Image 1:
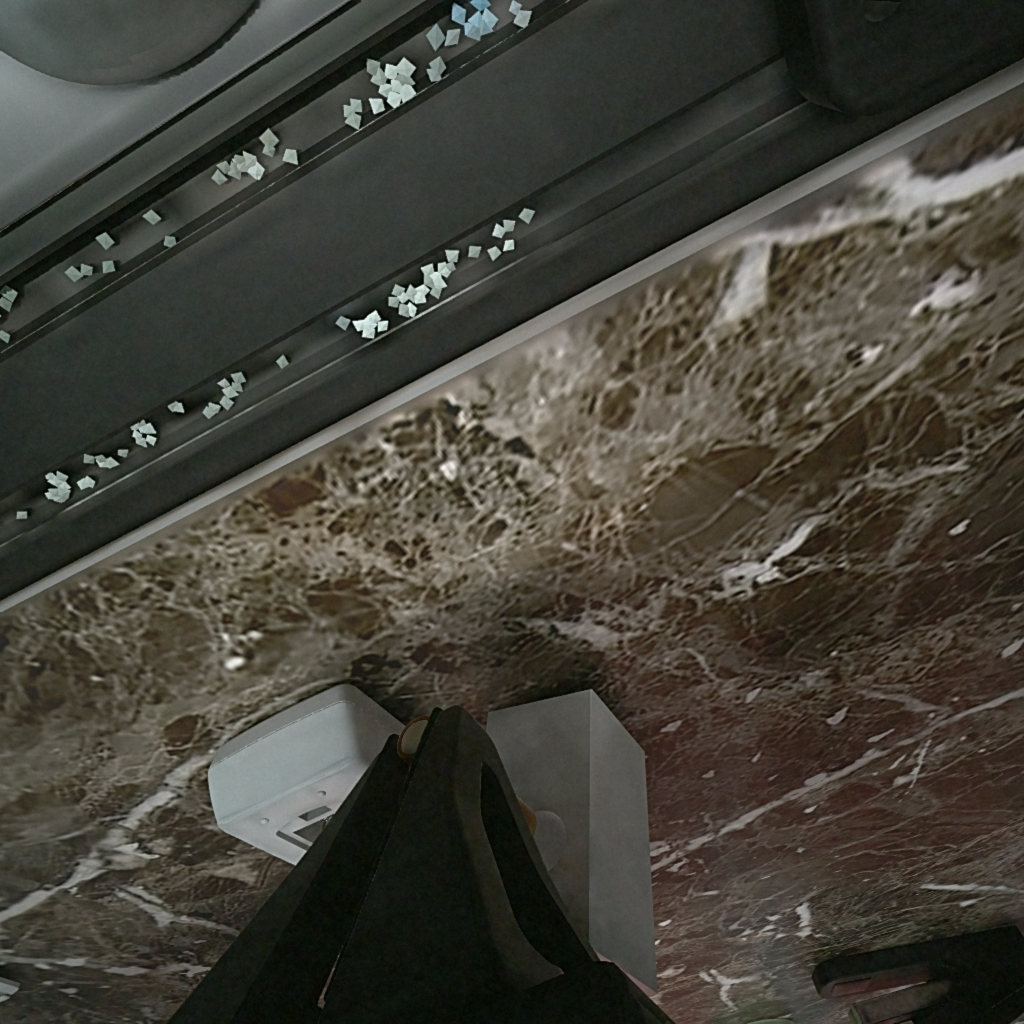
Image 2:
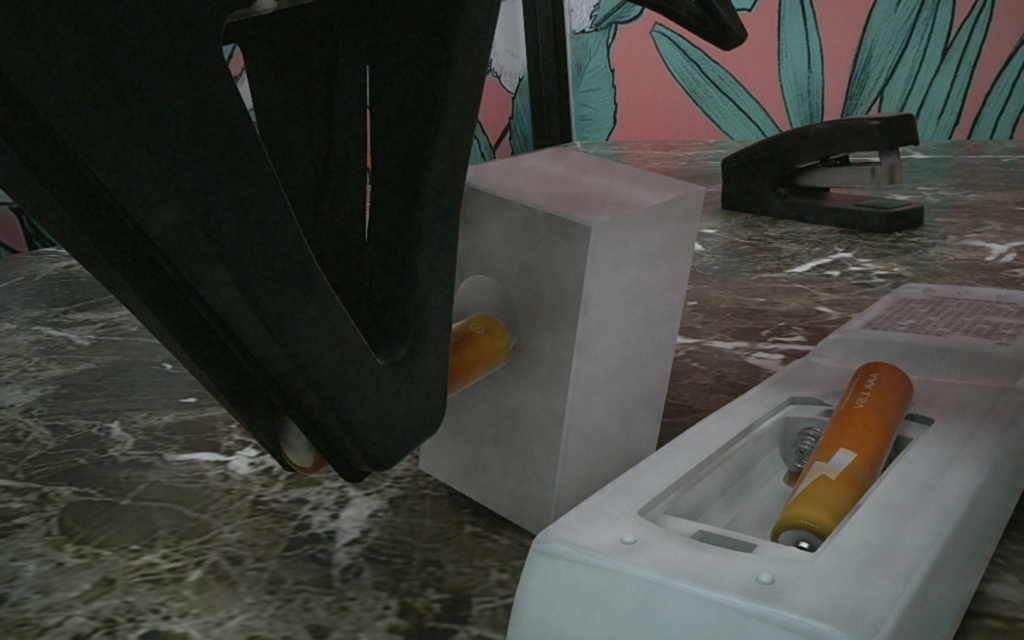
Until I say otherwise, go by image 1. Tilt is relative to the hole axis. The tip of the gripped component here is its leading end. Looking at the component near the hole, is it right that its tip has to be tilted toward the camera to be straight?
No
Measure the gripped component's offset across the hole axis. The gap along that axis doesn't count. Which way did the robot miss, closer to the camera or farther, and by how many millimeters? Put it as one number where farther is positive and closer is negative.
+4.2 mm
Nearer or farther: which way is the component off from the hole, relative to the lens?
Farther
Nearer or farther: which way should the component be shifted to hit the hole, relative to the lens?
Nearer
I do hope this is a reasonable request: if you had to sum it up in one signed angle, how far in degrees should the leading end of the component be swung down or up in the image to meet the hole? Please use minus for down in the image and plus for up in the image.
+2°
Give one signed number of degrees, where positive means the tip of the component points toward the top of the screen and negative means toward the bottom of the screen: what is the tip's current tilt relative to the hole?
-2
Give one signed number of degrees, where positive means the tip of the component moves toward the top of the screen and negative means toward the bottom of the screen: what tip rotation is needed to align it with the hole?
2
